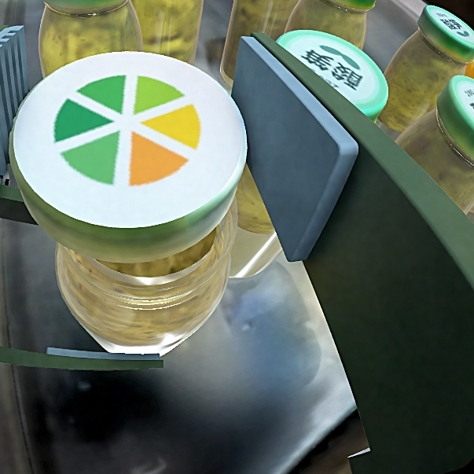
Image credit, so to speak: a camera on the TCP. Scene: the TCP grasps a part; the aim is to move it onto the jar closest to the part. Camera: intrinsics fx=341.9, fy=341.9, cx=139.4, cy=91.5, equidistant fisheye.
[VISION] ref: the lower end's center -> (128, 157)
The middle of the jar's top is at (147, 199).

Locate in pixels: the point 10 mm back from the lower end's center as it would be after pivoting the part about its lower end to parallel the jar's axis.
(128, 129)
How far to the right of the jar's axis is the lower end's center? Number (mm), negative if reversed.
-5
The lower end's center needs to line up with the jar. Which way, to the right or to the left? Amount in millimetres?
right, 5 mm
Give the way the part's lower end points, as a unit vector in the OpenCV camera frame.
[-0.01, 0.73, 0.68]
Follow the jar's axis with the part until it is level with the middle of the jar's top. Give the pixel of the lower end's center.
(128, 173)
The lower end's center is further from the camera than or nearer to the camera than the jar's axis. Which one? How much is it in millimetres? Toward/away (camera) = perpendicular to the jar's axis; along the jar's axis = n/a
further, 7 mm
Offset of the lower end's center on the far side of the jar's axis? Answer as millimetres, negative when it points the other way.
+7
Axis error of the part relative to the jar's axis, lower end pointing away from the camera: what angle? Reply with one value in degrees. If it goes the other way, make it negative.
0
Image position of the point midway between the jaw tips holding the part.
(128, 76)
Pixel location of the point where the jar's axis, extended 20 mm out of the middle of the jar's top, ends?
(152, 148)
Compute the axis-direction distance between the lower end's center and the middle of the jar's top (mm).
7 mm
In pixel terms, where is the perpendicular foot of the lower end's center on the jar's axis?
(149, 184)
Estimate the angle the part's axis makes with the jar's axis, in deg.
1°
